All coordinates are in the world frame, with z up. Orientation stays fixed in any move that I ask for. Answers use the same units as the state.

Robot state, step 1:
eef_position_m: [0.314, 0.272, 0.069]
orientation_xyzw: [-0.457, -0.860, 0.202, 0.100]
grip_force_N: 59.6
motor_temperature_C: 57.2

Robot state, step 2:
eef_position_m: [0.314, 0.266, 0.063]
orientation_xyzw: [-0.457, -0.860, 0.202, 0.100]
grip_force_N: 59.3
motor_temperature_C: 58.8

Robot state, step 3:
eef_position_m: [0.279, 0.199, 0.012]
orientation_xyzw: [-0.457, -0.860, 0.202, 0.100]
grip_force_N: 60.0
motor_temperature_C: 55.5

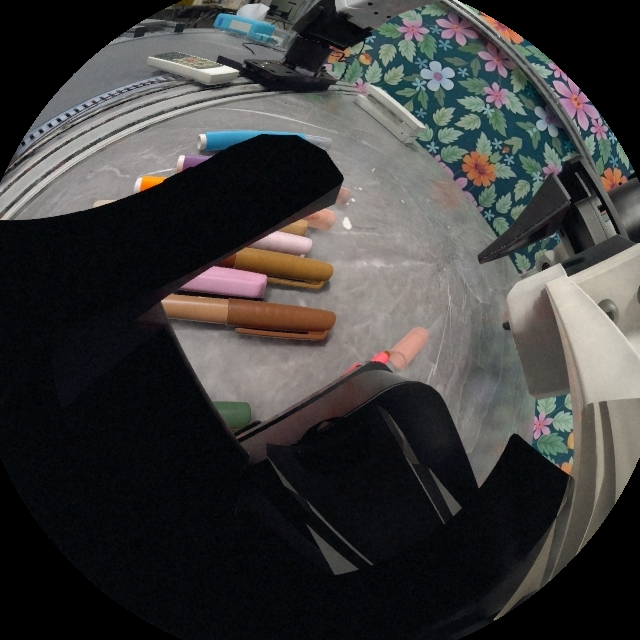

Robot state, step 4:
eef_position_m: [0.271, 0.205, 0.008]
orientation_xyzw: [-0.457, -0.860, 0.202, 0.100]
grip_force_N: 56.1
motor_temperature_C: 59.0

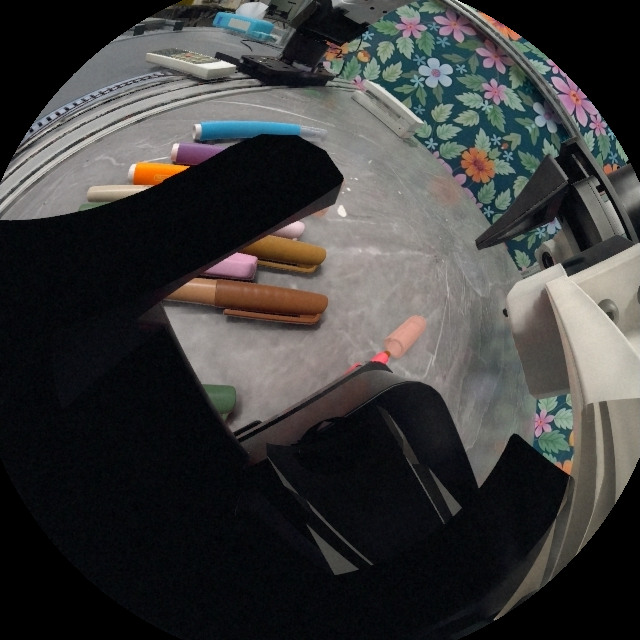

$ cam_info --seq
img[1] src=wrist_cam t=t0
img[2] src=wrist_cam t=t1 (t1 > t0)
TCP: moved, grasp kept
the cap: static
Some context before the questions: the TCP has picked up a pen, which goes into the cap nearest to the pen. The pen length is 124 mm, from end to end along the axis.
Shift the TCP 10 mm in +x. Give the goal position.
[0.281, 0.205, 0.008]
